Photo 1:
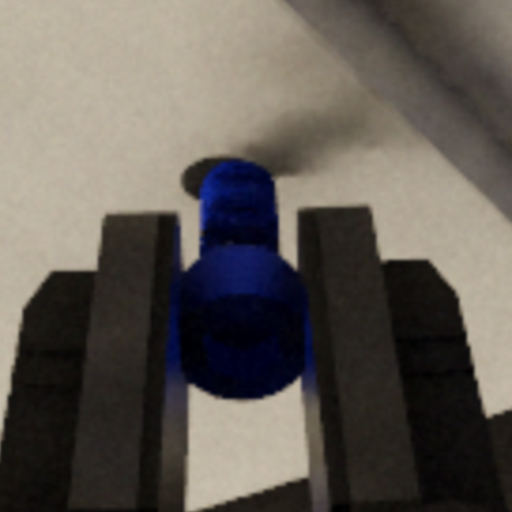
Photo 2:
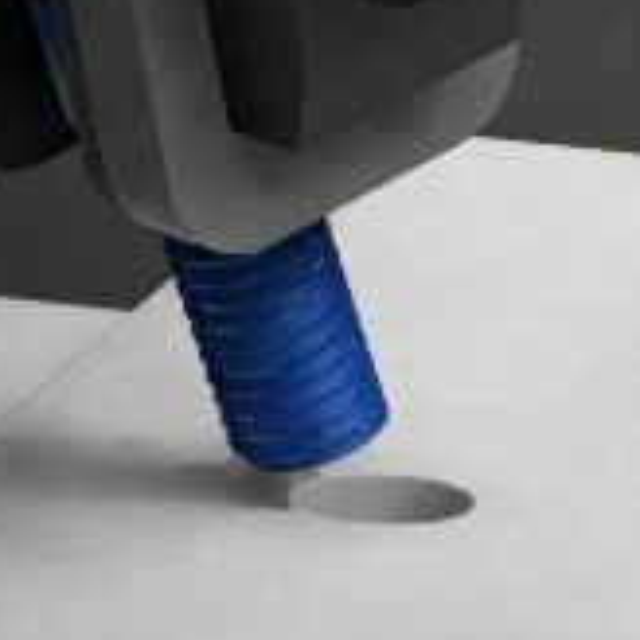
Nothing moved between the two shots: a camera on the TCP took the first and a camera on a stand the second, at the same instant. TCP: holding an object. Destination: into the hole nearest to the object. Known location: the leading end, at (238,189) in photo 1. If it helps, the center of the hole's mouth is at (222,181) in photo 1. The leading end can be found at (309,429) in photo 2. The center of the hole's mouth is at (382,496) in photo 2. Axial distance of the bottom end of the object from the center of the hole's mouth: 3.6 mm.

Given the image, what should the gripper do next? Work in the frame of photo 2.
Tilt the object's rear end 18 deg to the right and 15 deg further from the camera, pivoting on its leading end. Move the object 4 mm to the right and 1 mm further from the camera. Then push it straight in.
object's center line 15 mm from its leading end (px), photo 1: (240,267)
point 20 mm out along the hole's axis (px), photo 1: (225,336)
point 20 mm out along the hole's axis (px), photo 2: (397,108)
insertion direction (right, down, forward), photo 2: [-0.06, 0.96, 0.28]
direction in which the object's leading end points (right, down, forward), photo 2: [0.23, 0.82, 0.52]
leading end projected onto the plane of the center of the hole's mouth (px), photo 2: (307,497)
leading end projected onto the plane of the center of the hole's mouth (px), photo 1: (238,163)
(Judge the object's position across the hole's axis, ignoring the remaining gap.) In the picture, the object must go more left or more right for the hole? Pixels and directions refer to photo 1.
More left
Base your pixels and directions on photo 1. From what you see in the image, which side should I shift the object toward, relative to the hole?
The left
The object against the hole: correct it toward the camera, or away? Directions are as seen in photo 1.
away
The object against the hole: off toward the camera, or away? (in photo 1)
toward the camera
